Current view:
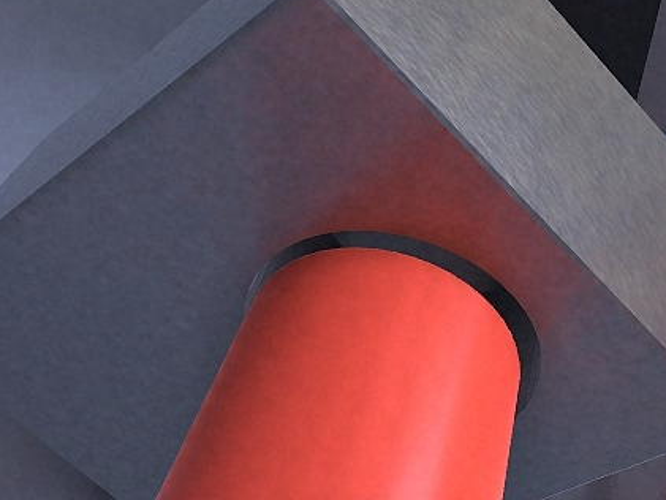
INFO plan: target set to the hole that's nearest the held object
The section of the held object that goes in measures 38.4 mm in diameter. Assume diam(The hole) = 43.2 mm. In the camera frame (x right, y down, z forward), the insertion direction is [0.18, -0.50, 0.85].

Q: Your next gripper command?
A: Move the held object 2.7 mm away from the camera. Then push it straight in.
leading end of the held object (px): (383, 350)
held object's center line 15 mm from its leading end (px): (354, 440)
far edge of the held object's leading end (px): (356, 435)
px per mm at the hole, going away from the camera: 4.8
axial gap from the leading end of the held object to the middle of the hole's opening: 3.3 mm
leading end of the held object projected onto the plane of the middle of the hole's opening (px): (389, 332)
